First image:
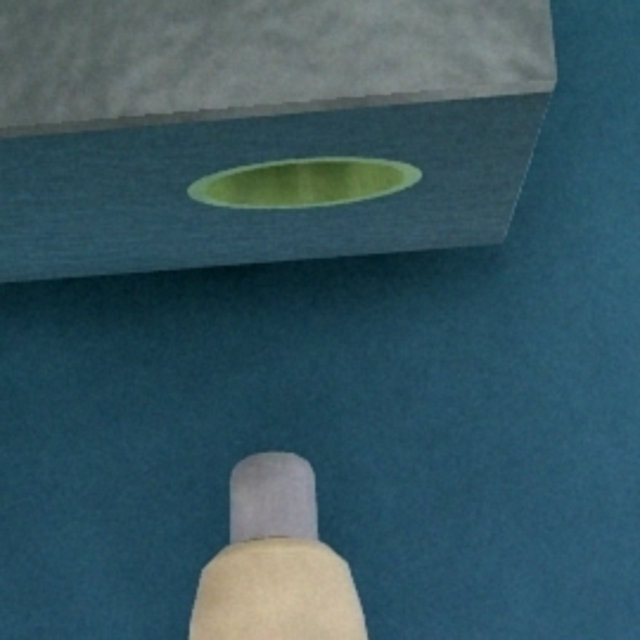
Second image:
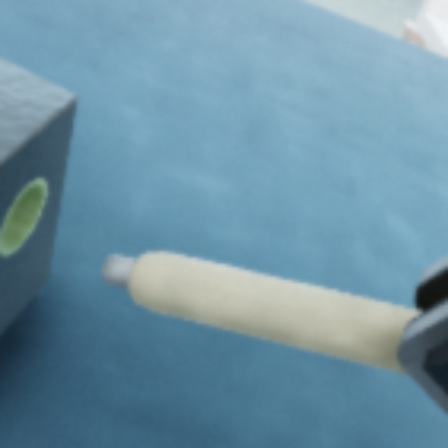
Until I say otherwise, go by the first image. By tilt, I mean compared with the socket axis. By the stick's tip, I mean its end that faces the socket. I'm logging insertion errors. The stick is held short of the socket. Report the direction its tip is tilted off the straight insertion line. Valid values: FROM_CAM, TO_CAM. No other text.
FROM_CAM
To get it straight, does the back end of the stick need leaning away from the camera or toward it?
Away from the camera
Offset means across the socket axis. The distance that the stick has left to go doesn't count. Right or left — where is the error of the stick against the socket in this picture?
Left
